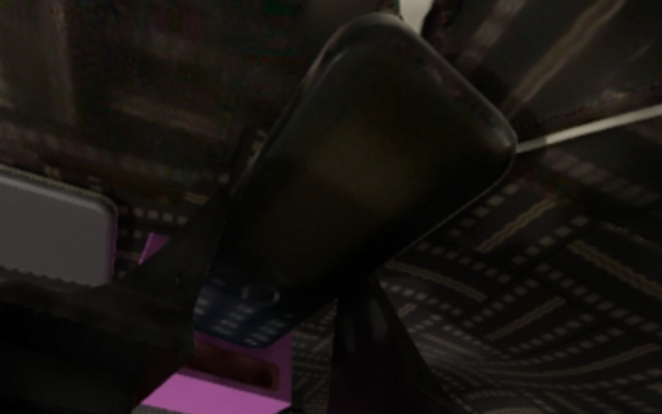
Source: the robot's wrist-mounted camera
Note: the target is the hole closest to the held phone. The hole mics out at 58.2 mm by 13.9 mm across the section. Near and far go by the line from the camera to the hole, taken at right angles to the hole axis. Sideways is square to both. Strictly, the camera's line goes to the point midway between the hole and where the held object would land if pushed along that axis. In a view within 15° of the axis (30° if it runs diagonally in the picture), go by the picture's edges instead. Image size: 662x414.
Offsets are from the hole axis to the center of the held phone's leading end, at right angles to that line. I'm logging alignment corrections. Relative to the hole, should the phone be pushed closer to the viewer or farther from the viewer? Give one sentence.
It should be pushed closer to the viewer.
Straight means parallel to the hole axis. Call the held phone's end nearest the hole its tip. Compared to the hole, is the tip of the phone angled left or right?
Left.
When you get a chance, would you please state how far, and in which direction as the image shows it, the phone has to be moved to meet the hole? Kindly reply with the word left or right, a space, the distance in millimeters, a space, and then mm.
right 14 mm
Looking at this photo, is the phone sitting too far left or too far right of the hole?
It's sitting too far left.
